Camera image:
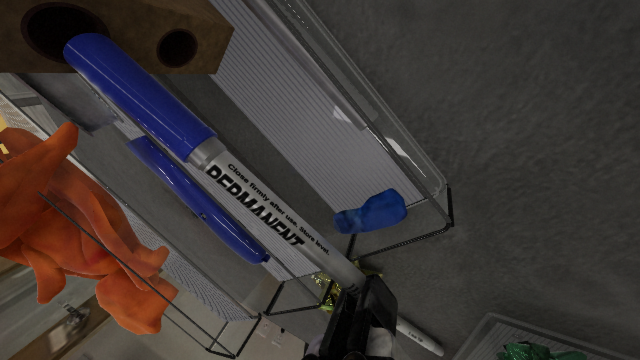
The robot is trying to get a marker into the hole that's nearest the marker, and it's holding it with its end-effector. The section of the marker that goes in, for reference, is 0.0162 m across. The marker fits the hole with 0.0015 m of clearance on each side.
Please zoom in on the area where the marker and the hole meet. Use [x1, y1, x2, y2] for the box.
[0, 0, 330, 330]
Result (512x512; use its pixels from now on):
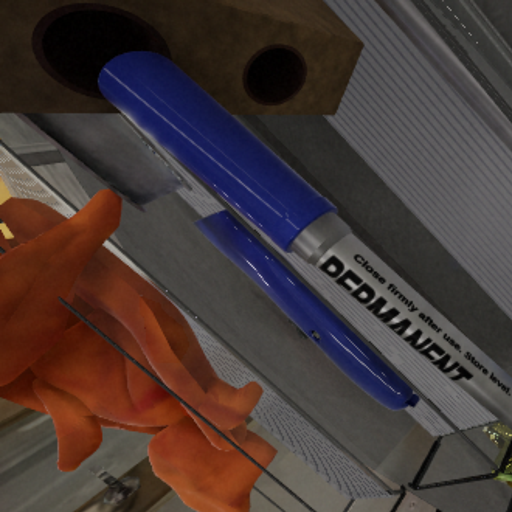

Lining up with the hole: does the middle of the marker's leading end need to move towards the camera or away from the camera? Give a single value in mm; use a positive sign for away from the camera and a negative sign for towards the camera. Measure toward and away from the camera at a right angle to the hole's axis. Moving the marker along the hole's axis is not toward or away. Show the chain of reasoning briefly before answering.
Leading end at (140, 79), hole at (111, 57)
Gap along the axis ≈ 4.7 mm
Pushed straight in, it lands at (122, 63)
Its miss has a component of 11.5 px away from the camera
Scale that way ≈ 5.46 px/mm
Offset = 11.5 / 5.46 = 2.1 mm
So: -2.1

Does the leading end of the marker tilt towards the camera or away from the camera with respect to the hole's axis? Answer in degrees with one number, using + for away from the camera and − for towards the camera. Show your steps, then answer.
Leading end at (140, 79)
50 mm back along its center line: (322, 238)
If it were straight, that would be at (308, 237)
The difference has a component of 11.4 px away from the camera
At about 1.52 px/mm, that's 11.4 / 1.52 = 7.5 mm
Its rear end leans asin(7.5 / 50) = 9° that way, so its leading end points towards the camera
So: -9

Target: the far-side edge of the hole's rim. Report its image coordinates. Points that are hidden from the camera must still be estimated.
(146, 89)

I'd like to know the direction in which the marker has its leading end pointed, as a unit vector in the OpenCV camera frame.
[-0.68, -0.69, -0.26]

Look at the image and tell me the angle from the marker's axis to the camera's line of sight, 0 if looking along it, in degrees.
54°

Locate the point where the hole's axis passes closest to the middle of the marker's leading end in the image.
(129, 73)
